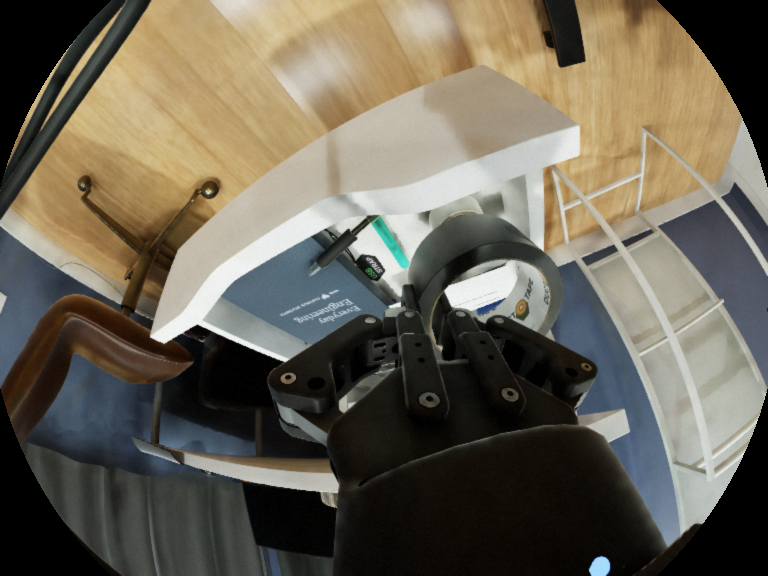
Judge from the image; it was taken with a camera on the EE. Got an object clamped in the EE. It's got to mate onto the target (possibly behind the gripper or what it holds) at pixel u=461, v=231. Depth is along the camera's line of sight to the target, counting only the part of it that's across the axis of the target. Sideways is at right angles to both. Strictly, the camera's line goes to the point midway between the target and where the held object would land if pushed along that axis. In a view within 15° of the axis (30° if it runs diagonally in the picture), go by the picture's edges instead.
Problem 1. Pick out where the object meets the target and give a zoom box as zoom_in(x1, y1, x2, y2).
zoom_in(370, 180, 560, 370)
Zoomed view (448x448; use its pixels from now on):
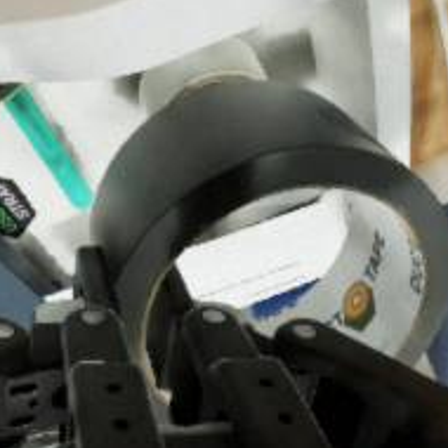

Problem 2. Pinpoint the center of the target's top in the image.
(215, 121)

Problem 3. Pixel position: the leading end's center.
(241, 226)

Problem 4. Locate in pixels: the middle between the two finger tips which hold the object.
(118, 279)

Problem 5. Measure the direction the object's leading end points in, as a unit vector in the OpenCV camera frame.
[-0.01, -0.54, 0.84]

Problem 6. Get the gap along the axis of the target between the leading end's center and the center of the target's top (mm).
48

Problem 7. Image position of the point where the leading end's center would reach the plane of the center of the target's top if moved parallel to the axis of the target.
(200, 117)

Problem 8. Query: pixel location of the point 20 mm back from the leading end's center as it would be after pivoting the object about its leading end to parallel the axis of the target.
(260, 280)

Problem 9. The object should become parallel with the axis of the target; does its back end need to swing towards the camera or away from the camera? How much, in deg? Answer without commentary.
24 degrees away

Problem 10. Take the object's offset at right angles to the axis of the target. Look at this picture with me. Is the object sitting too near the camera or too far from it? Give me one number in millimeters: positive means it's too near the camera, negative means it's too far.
+5 mm

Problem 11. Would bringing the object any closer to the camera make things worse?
Yes

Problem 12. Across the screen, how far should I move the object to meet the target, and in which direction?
5 mm to the right

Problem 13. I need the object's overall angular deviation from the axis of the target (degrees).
25
